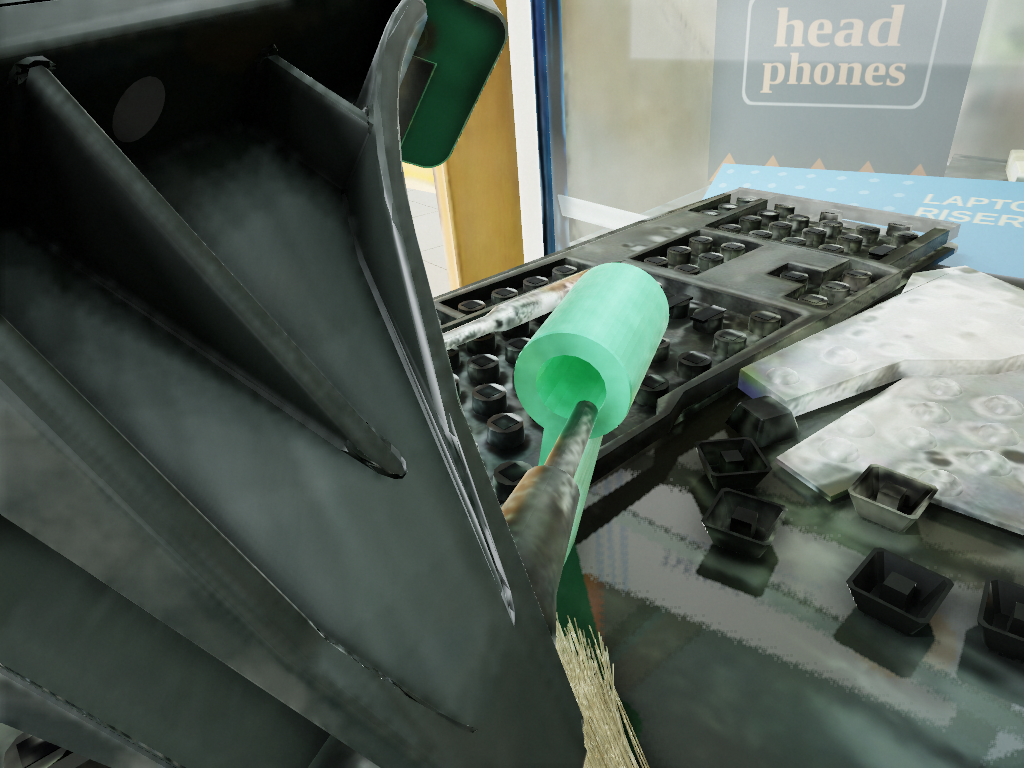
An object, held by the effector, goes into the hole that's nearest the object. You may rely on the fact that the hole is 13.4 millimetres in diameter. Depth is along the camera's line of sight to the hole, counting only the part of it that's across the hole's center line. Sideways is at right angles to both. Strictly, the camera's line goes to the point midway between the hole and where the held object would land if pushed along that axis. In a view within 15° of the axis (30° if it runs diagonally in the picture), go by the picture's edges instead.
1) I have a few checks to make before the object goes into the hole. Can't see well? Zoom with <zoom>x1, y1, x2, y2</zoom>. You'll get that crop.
<zoom>490, 320, 730, 560</zoom>
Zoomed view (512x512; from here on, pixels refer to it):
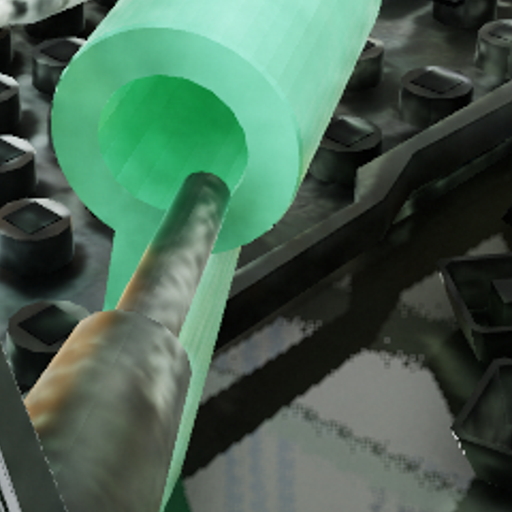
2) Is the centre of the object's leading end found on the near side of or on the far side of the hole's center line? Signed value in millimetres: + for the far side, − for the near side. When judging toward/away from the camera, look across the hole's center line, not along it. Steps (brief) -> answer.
Leading end at (205, 194), hole at (171, 145)
Gap along the axis ≈ 2.9 mm
Pushed straight in, it lands at (214, 177)
Its miss has a component of 6.0 px to the far side
Scale that way ≈ 9.78 px/mm
Offset = 6.0 / 9.78 = 0.6 mm
=> 0.6
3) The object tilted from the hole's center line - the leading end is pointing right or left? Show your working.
Leading end at (205, 194)
30 mm back along its center line: (100, 426)
If it were straight, that would be at (82, 416)
The difference has a component of 21.1 px right
At about 14.92 px/mm, that's 21.1 / 14.92 = 1.4 mm
Its rear end leans asin(1.4 / 30) = 3° that way, so its leading end points left
=> Left
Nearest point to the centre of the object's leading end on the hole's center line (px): (161, 161)
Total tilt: 3 degrees
